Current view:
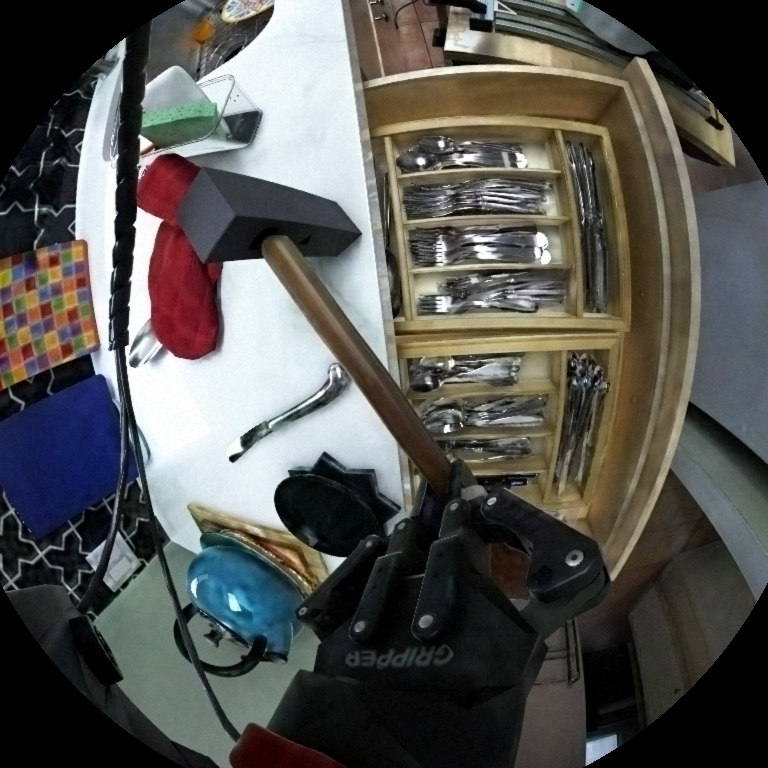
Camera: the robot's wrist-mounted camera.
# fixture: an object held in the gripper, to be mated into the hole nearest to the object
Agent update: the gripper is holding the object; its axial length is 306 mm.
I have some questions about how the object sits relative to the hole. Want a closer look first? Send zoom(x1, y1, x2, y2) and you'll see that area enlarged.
zoom(220, 200, 340, 320)
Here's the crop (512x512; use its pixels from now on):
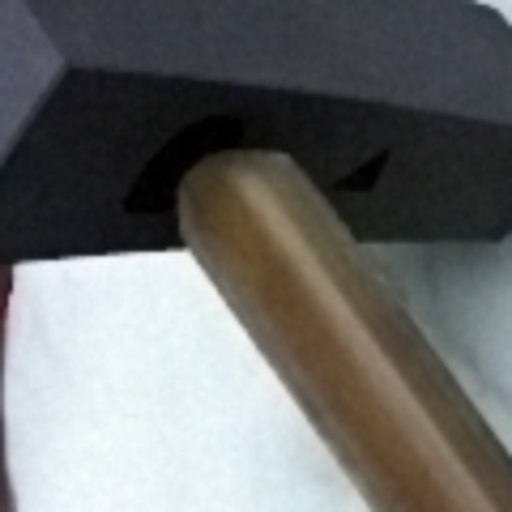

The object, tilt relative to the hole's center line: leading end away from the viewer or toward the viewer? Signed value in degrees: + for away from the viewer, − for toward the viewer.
-1

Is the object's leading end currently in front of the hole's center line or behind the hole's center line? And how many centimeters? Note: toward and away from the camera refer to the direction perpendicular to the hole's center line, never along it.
behind, 0.26 cm

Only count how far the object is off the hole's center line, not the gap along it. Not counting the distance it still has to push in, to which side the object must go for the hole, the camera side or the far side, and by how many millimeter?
To the camera side, 2.6 mm.

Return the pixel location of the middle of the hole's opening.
(183,166)

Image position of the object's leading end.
(218,174)

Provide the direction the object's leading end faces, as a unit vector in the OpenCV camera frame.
[-0.58, -0.80, -0.16]

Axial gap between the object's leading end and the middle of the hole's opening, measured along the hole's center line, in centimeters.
0.26 cm

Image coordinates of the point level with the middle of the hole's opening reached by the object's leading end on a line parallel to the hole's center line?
(208,160)

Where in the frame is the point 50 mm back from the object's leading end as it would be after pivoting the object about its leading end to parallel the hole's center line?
(445,486)
